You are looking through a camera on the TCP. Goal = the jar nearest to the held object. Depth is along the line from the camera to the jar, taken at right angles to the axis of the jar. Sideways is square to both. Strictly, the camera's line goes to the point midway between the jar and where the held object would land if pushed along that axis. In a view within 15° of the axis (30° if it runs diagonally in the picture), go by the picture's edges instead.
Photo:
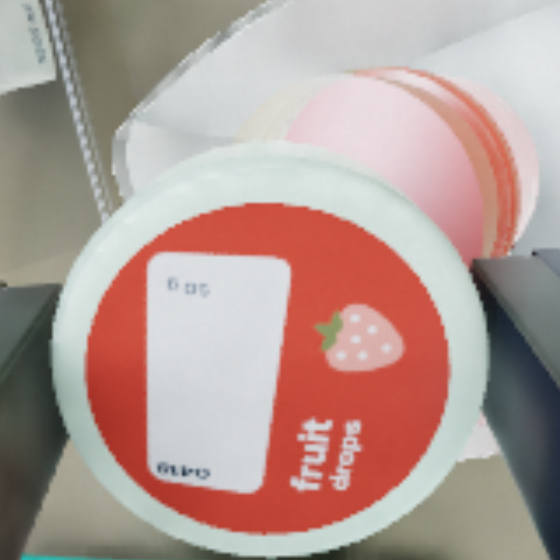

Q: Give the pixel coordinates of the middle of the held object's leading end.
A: (270, 334)
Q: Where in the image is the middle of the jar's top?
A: (339, 220)
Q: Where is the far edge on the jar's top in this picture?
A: (236, 286)
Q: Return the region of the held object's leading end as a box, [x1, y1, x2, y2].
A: [83, 140, 457, 493]
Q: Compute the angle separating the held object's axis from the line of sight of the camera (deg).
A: 22
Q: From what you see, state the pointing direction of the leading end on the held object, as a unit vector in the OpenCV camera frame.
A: [-0.01, -0.34, 0.94]
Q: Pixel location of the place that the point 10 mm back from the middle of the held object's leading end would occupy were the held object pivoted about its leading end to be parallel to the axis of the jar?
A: (236, 359)
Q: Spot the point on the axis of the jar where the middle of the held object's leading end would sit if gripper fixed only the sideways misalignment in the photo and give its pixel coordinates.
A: (287, 245)
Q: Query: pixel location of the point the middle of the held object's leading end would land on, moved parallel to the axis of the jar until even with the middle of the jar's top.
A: (323, 297)
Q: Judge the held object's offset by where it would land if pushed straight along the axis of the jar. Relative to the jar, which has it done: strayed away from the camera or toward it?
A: away
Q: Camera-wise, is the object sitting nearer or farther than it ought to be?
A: farther
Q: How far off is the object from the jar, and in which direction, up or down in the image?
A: 9.5 mm down
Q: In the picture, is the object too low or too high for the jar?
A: It's too low in the picture.
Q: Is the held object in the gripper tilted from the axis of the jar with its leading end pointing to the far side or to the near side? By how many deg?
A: 22° to the far side
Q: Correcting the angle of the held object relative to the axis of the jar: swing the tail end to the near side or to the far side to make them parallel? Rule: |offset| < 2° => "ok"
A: far side
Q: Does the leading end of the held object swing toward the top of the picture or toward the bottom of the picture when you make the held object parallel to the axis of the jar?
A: down
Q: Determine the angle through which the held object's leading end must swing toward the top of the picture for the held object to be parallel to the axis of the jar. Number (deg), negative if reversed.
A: -15
